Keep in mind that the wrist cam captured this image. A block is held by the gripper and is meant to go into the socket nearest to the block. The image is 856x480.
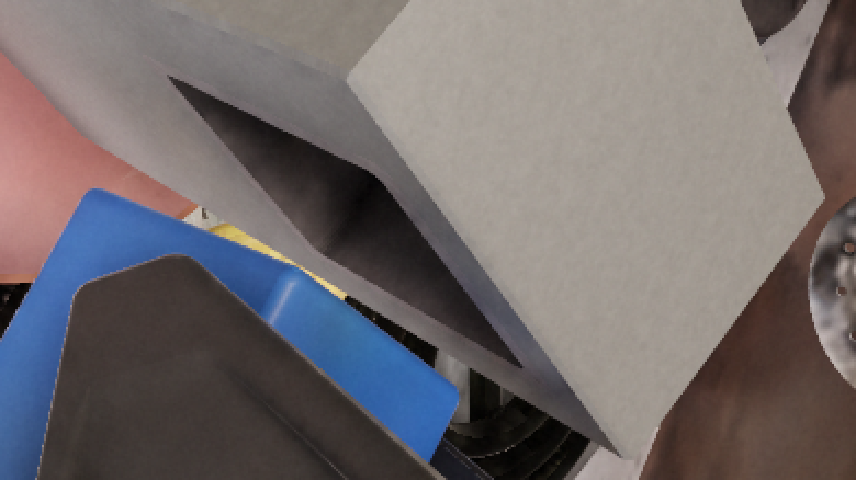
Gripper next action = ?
Swing the block's back end 11° left, pivoting on its leading end. Move the block 2.3 mm away from the camera. Then guide it straight in.
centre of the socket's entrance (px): (341, 219)
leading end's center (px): (276, 285)
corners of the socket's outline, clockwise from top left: (162, 72), (376, 174), (527, 372), (316, 251)
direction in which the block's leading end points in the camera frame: [0.48, -0.85, 0.19]
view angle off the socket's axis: 78°
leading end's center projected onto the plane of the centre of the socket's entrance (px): (337, 210)
